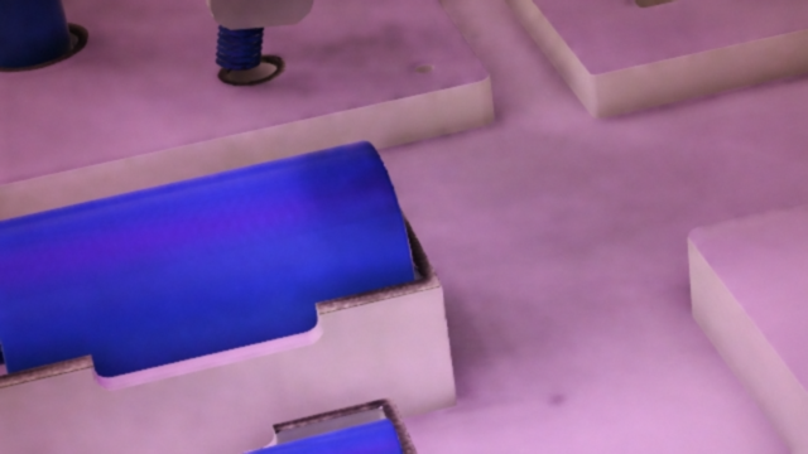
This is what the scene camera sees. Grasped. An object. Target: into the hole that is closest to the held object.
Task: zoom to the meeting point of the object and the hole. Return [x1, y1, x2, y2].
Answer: [170, 0, 310, 140]
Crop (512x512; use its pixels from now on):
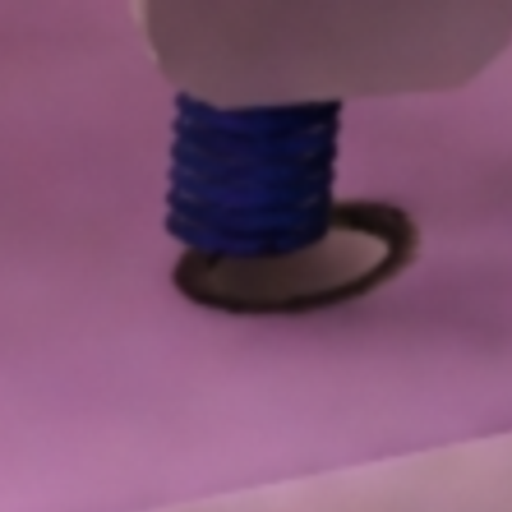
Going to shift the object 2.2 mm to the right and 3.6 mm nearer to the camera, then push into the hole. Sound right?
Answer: No. That move goes the wrong way. Tilt the object's rear end 14° to the left, pivoting on its bottom. Move the object 2.2 mm to the right and 3.6 mm further from the camera. Then slide it straight in.
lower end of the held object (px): (247, 228)
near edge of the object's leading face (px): (253, 261)
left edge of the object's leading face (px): (163, 223)
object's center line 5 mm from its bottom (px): (255, 134)
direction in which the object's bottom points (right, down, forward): [-0.11, 0.89, 0.45]
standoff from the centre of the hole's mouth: 3.6 mm
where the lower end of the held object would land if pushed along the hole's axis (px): (258, 293)
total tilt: 14°
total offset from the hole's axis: 4.2 mm
